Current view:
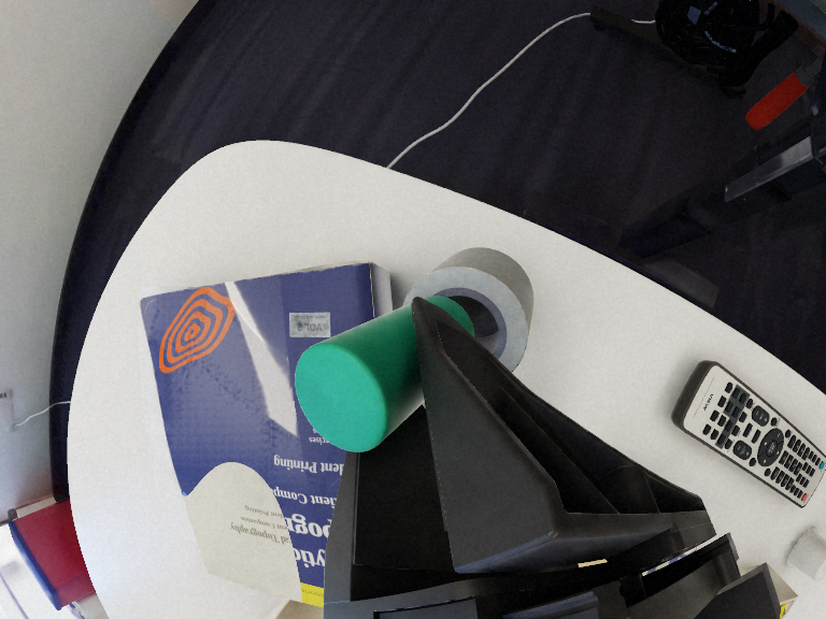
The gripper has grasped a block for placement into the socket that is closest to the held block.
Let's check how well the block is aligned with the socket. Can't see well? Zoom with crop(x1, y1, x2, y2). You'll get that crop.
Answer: crop(270, 180, 540, 450)
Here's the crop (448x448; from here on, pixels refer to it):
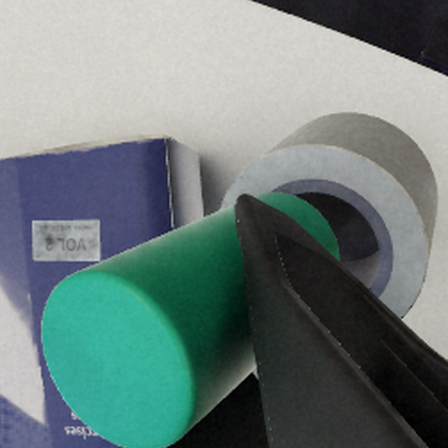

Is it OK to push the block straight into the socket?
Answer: Not yet. Tilt the block's back end 7° to the right and 6° toward the bottom of the picture, pivoting on its leading end. Shift the block 6.0 mm to the right and 3.4 mm toward the bottom of the picture. Then slide it straight in.

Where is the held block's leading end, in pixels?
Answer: (280, 254)

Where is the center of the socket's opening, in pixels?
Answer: (317, 252)

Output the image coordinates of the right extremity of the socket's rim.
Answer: (380, 262)

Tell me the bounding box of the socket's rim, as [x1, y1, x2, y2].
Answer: [257, 192, 379, 308]

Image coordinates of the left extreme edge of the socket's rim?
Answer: (257, 243)

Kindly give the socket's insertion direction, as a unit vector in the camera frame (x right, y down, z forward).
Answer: [0.36, -0.33, 0.87]

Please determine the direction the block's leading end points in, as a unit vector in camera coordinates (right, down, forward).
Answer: [0.47, -0.21, 0.86]

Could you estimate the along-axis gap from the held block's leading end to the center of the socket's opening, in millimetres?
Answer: 10.9 mm

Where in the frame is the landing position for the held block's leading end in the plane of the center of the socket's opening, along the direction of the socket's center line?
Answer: (294, 236)

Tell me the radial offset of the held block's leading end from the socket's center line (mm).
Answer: 6.9 mm
